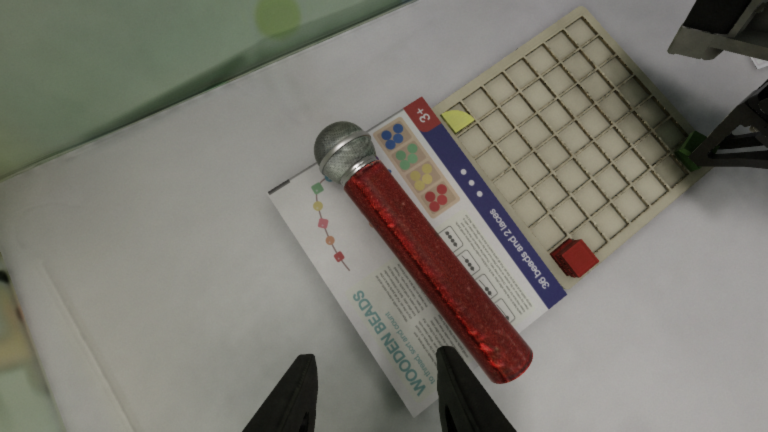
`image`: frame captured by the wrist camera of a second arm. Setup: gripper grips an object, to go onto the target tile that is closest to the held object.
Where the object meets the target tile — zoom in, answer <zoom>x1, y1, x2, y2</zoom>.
<zoom>640, 100, 740, 200</zoom>
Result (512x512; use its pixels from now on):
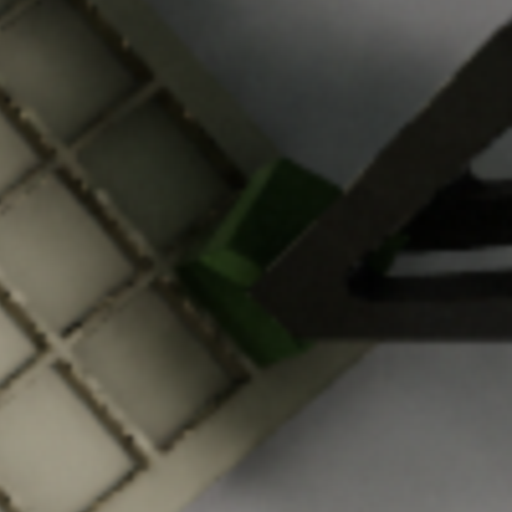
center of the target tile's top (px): x=302, y=267
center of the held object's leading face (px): x=291, y=251
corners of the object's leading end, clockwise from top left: x=256, y=169, x=385, y=242, x=327, y=336, x=197, y=260
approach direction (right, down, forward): [-0.04, 0.15, 0.99]
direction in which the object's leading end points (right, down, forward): [0.04, 0.27, 0.96]
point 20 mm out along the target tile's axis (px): x=425, y=227
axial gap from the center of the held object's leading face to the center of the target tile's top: 5 mm
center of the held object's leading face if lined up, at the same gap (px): x=332, y=257
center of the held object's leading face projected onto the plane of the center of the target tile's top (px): x=261, y=261
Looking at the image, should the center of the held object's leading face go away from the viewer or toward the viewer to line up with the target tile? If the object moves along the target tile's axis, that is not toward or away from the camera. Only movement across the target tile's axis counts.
away
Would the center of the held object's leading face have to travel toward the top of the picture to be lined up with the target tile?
no
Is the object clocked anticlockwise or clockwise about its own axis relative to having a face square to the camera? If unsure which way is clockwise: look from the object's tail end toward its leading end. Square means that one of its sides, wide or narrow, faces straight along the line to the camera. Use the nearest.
anticlockwise
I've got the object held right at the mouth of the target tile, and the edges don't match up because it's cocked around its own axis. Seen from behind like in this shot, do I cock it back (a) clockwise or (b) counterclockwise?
a
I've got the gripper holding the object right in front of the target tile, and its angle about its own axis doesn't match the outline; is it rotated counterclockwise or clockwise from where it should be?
It's rotated 13.1° counterclockwise from where it should be.
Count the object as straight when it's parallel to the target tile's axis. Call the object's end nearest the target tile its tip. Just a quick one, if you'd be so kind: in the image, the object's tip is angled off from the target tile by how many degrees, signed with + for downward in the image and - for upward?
+8.4°
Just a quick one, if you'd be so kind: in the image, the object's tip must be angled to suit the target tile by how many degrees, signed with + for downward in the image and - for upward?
-8.4°
